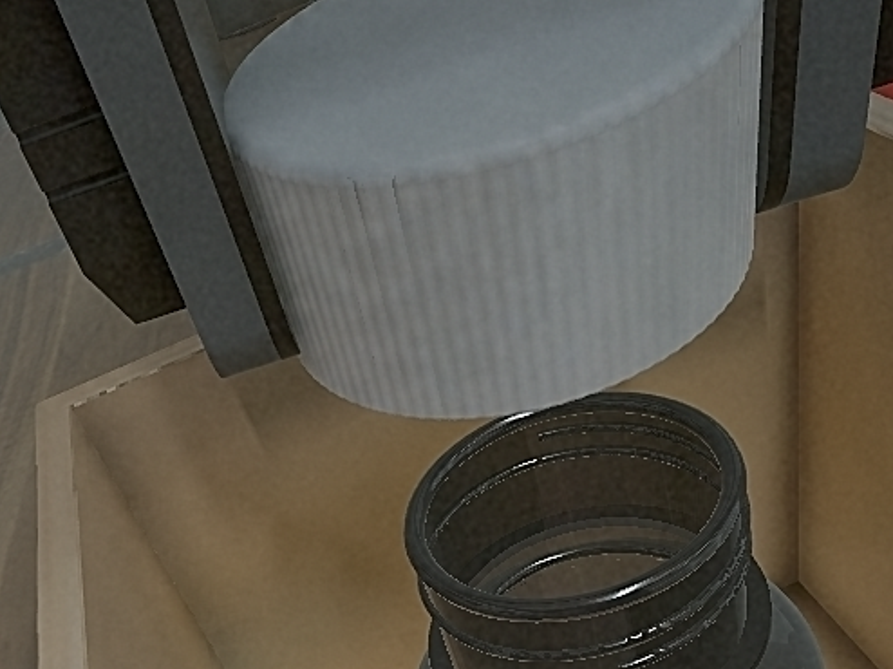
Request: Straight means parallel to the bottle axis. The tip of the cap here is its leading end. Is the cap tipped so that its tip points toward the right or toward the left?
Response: Its tip points toward the left.
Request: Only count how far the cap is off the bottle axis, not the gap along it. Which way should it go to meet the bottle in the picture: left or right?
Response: Right
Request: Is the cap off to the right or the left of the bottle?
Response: It's off to the left.
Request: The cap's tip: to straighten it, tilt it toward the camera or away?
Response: Toward, by 4°.
